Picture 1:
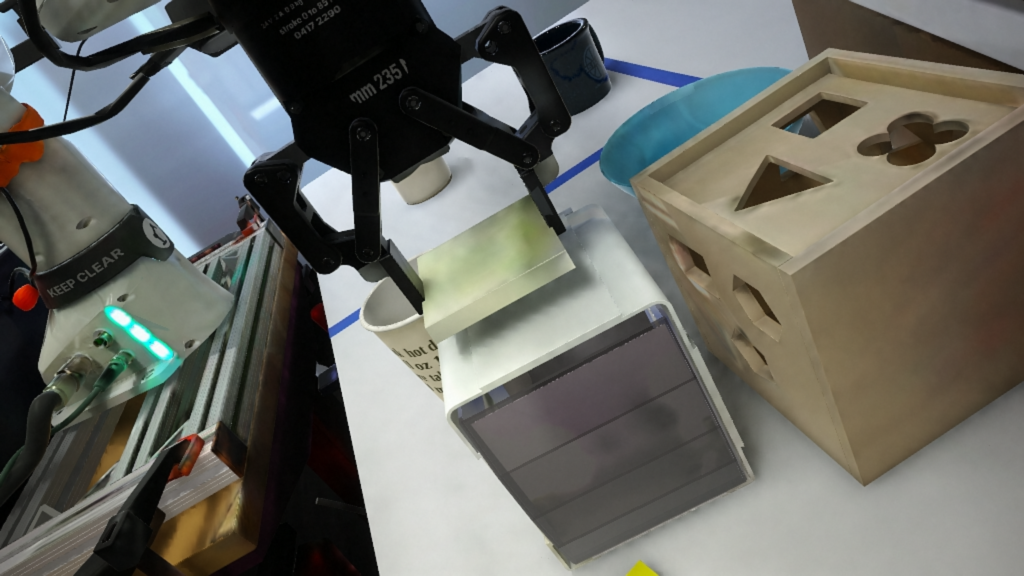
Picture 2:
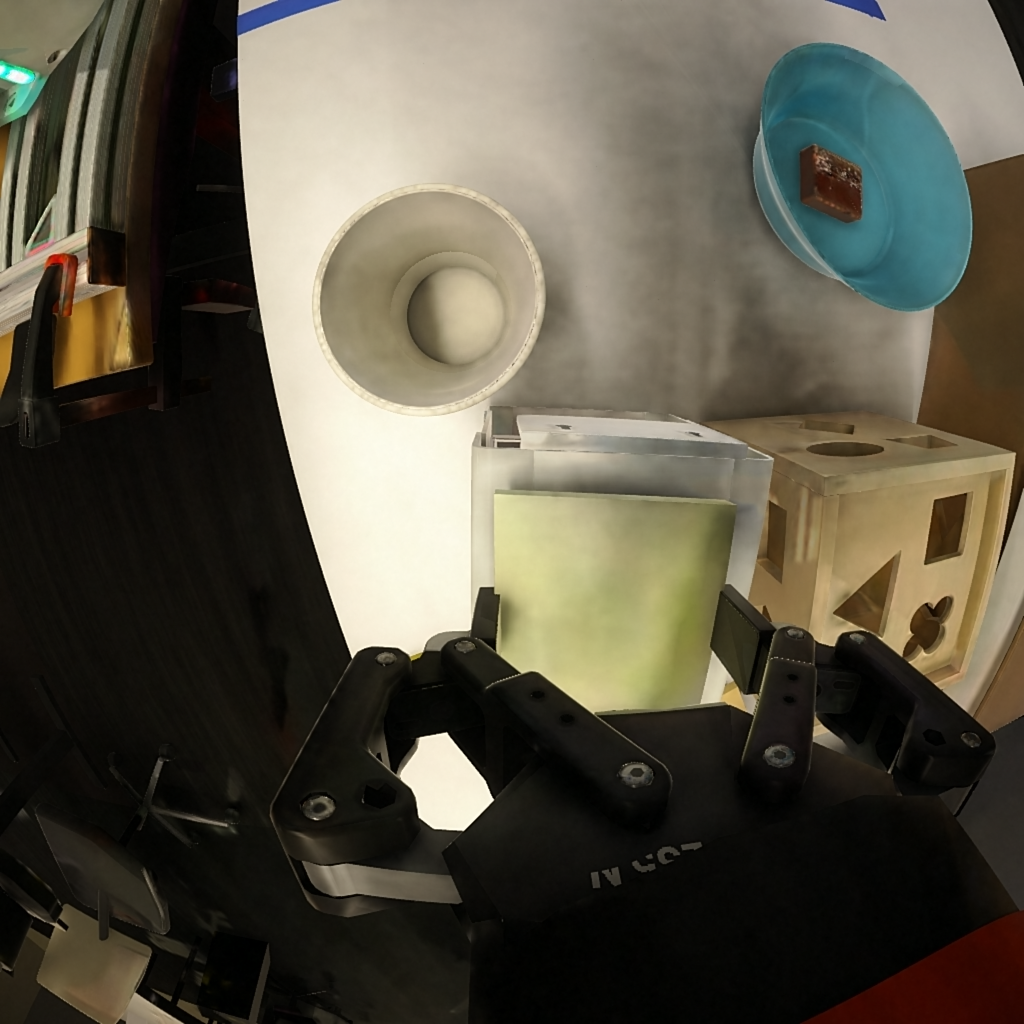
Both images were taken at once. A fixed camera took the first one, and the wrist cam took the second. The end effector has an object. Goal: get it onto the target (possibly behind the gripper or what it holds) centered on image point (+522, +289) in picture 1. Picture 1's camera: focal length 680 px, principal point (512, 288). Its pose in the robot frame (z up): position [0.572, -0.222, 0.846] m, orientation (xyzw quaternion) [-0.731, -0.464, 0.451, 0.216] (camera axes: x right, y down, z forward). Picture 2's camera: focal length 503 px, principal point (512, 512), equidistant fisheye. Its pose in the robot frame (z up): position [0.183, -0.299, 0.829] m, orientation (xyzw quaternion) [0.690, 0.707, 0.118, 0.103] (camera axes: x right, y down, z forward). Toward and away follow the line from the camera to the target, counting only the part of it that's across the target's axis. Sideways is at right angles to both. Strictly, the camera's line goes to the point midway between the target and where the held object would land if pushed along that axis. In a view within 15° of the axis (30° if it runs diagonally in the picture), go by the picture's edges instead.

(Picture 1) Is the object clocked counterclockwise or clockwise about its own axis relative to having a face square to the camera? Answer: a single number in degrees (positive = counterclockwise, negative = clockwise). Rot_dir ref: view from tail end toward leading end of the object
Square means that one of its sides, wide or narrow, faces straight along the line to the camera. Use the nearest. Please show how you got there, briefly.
Across its leading end, its midline runs from (431, 306) to (555, 233)
Square to the camera, that would run from (432, 309) to (553, 230)
So it's rolled about 7° clockwise
So: -7
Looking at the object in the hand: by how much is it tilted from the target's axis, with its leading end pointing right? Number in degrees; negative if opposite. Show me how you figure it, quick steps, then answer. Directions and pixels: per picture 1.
Leading end at (492, 270)
10 mm back along its center line: (483, 255)
If it were straight, that would be at (483, 255)
The difference has a component of 0.3 px left
At about 1.96 px/mm, that's 0.3 / 1.96 = 0.2 mm
Its tail end leans asin(0.2 / 10) = 1° that way, so its leading end points right
So: 1
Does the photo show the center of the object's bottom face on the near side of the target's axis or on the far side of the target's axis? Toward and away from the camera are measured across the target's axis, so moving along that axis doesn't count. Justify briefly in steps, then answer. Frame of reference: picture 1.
Picture 1: leading end at (492, 270), target at (522, 289)
Picture 2: leading end at (606, 606), target at (619, 597)
Let g be the gap along the axis, d the offset away from picture 1's camera, and s the offset to the right in picture 1
s ≈ -7.7 mm
In picture 1 it looks 16.3 mm out along the axis: 0.86 g + 0.51 d + 0.01 s = 16.3
In picture 2 it looks 1.2 mm out along the axis: 0.51 g - 0.8 d + 0.31 s = 1.2
Solving: g = 15.7 mm, d = 5.6 mm
So: Far side
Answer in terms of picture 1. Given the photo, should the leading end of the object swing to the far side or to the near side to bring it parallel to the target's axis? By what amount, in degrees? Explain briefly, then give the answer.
Leading end at (492, 270)
10 mm back along its center line: (483, 255)
If it were straight, that would be at (483, 255)
The difference has a component of 0.2 px to the far side
At about 0.87 px/mm, that's 0.2 / 0.87 = 0.2 mm
Its tail end leans asin(0.2 / 10) = 1° that way, so its leading end points to the near side
So: Far side, 1°
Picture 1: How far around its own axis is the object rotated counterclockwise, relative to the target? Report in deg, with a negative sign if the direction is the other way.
1
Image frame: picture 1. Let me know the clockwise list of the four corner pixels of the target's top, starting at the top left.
(448, 271), (561, 208), (623, 313), (470, 394)
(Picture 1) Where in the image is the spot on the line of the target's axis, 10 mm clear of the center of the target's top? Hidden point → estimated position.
(513, 274)
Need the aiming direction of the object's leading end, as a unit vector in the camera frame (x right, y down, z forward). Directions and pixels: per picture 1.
[0.48, 0.74, 0.48]
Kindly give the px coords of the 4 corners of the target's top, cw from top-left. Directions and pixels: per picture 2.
(521, 432), (738, 443), (685, 713), (511, 720)
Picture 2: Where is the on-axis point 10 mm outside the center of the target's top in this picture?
(625, 610)
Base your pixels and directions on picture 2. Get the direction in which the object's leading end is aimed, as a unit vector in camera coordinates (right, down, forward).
[0.00, -0.29, 0.96]
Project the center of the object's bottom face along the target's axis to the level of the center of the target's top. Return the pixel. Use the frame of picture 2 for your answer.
(598, 586)
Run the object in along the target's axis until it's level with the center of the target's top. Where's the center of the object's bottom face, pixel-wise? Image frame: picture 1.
(506, 292)
